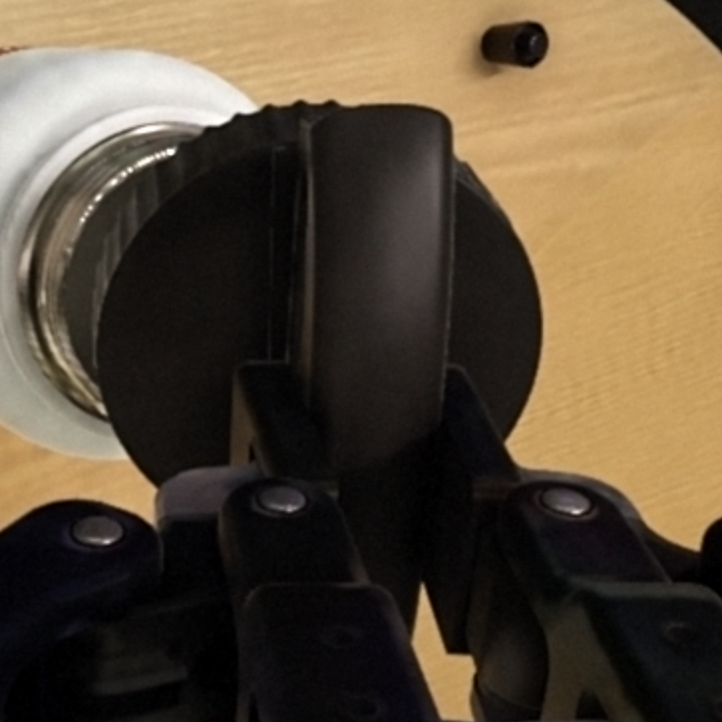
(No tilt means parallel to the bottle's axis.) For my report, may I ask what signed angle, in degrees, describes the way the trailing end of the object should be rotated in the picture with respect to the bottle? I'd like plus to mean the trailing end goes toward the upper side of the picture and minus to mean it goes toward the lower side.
+19°

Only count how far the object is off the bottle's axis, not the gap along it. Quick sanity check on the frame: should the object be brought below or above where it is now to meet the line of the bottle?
Below

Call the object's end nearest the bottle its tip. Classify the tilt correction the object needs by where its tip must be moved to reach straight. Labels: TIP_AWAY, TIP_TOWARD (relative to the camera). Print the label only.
TIP_TOWARD

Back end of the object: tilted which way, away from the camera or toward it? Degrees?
Toward the camera, 15°

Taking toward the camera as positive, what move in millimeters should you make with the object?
-2.0 mm

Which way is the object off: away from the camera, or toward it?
toward
